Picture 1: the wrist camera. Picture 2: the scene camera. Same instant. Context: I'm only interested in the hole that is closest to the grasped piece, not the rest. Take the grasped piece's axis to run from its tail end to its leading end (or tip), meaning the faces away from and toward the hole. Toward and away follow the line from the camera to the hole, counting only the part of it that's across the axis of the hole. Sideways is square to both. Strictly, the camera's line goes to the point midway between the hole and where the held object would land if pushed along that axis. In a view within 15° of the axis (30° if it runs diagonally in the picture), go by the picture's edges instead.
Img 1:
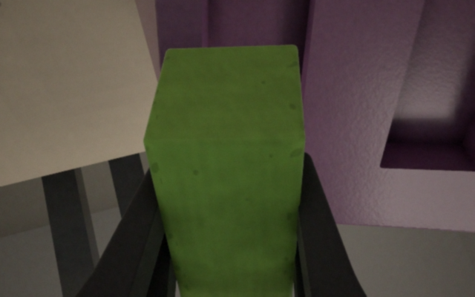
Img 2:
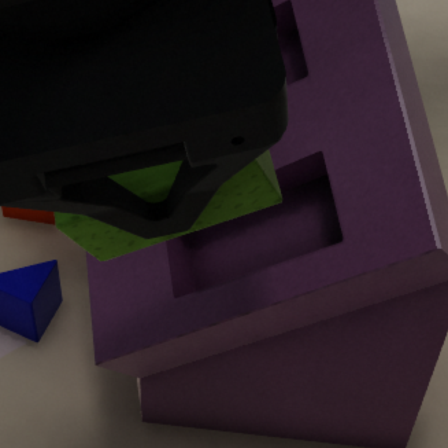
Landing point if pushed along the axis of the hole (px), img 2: (246, 236)
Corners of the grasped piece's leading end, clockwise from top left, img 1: (160, 44), (297, 42), (288, 219), (193, 218)

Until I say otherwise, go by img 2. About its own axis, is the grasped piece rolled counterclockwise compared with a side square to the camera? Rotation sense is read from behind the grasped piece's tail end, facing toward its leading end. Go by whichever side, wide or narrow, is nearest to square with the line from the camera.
No

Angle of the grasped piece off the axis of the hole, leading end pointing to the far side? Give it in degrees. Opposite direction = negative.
6

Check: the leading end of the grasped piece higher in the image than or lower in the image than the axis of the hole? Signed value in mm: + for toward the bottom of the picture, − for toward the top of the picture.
2.2

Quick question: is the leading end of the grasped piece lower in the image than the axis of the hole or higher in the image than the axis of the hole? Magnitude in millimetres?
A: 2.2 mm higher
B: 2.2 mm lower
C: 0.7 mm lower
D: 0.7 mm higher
B
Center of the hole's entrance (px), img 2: (246, 228)
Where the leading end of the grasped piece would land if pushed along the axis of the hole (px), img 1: (243, 75)
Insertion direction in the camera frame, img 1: [0.06, -0.57, 0.82]
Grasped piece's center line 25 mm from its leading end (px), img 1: (230, 231)
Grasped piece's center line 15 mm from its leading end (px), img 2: (161, 174)
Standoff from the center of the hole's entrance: 40.7 mm
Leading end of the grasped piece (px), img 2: (181, 195)

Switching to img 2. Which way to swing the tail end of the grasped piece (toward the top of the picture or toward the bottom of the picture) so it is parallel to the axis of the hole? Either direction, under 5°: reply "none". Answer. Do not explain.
Down

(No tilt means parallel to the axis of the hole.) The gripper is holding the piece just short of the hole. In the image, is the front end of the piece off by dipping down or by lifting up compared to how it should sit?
down

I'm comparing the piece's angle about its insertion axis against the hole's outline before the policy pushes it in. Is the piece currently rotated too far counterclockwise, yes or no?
Yes.
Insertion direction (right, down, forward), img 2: [0.55, 0.25, 0.80]
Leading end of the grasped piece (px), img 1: (235, 147)
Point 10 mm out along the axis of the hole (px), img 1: (251, 91)
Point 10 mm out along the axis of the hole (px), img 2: (231, 219)
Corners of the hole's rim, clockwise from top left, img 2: (162, 217), (324, 149), (343, 240), (173, 302)

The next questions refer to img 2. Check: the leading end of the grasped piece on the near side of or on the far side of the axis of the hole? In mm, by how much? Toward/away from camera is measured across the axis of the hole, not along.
Near side, 1.9 mm

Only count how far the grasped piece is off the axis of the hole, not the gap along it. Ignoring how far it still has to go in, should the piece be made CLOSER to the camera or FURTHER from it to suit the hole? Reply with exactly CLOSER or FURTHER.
FURTHER
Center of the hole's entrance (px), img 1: (252, 77)
